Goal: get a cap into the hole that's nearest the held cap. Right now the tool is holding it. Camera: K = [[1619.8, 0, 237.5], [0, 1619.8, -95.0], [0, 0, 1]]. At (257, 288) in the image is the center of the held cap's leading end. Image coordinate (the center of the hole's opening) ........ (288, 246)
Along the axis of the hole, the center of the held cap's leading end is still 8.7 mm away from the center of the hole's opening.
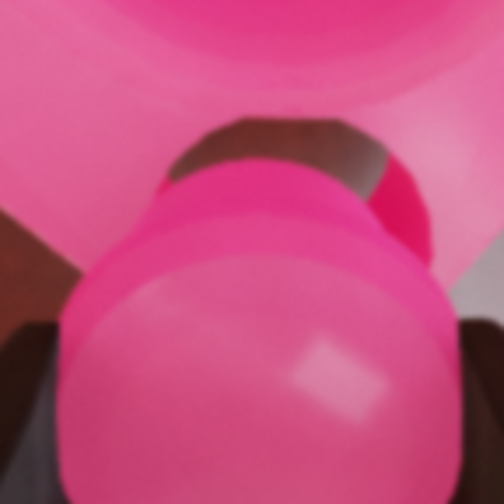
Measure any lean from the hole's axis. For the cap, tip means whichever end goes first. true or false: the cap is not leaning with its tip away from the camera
true

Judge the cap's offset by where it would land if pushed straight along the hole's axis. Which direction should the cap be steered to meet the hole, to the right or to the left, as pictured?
It should be steered to the right.

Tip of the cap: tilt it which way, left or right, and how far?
2° to the left

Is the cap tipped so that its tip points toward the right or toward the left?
Its tip points toward the right.
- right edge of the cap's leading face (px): (398, 277)
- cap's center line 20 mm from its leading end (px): (259, 438)
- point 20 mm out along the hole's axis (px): (301, 350)
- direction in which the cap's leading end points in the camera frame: [0.01, -0.27, 0.96]
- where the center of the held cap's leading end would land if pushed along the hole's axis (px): (254, 247)
